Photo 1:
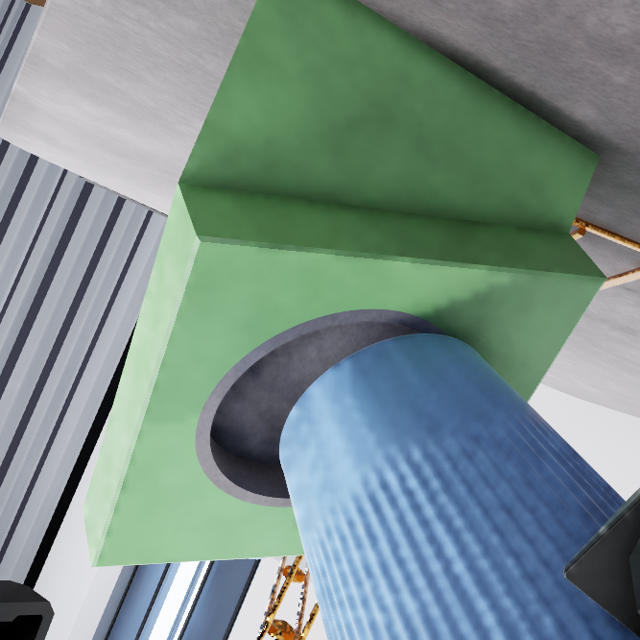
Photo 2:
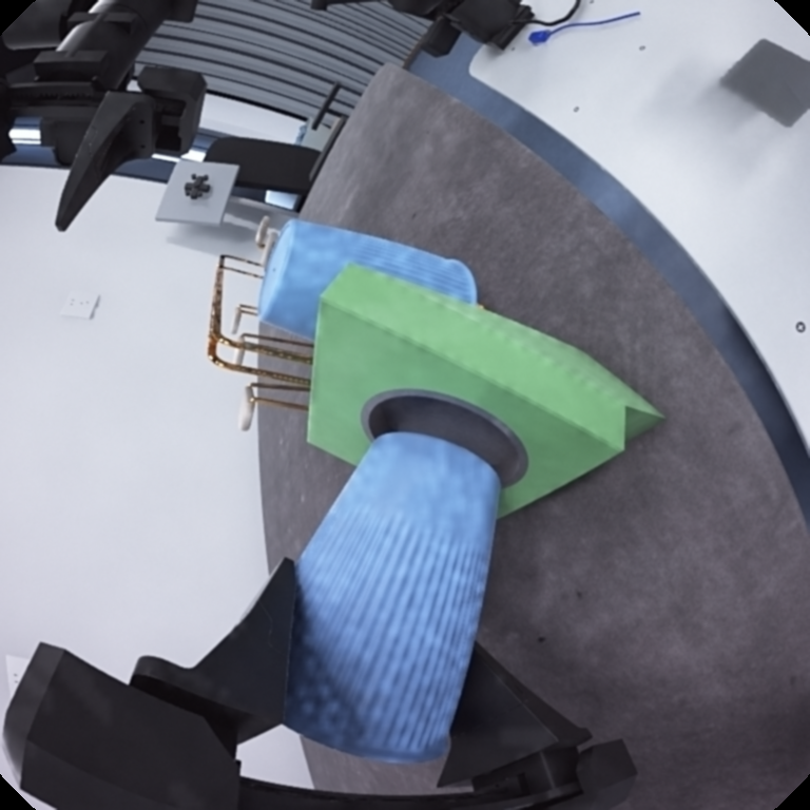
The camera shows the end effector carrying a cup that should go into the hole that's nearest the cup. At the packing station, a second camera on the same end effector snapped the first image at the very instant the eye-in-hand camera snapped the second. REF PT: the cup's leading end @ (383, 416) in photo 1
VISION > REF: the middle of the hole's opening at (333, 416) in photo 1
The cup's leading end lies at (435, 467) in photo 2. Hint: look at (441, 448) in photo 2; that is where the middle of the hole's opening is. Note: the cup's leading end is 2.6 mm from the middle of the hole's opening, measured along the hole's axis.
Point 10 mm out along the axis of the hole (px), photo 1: (345, 446)
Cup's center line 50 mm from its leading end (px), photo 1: (477, 580)
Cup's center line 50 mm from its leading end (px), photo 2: (393, 578)
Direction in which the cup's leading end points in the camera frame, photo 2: [0.35, -0.80, 0.50]
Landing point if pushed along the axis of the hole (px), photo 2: (437, 462)
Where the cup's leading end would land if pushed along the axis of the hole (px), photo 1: (380, 408)
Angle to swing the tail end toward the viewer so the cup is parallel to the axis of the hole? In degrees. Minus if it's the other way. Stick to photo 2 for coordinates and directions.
+3
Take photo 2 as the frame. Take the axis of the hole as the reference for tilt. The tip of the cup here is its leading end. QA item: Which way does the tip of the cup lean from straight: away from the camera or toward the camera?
The tip leans 3° toward the camera.
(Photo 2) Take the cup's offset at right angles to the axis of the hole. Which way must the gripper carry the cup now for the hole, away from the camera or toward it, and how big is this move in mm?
Toward the camera, 13 mm.
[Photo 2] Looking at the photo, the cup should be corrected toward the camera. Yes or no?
Yes
